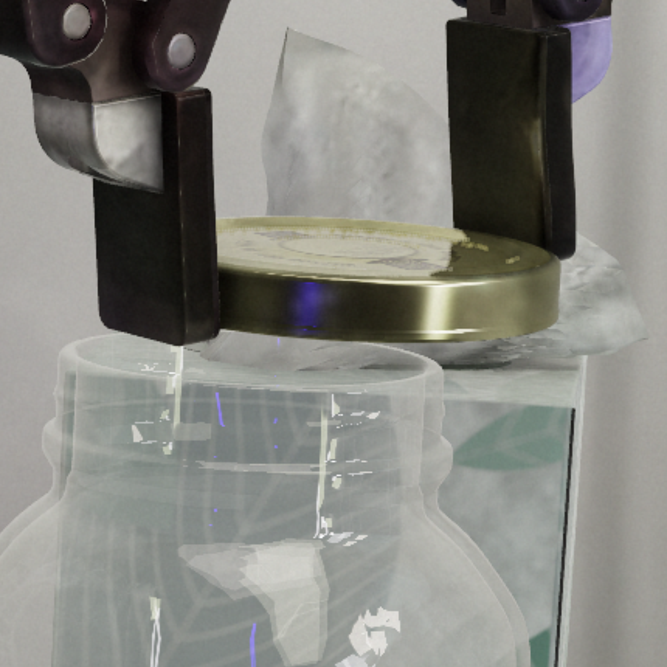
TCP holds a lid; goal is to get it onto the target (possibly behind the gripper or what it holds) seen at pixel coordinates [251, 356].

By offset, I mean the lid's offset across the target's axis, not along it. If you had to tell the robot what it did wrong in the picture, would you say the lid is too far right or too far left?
I'd say it's too far right.
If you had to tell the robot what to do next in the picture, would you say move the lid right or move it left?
I'd say move it left.
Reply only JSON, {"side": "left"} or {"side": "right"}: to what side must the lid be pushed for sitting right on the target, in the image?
{"side": "left"}
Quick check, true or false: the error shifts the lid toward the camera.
False
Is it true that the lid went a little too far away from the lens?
Yes
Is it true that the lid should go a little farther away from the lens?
No
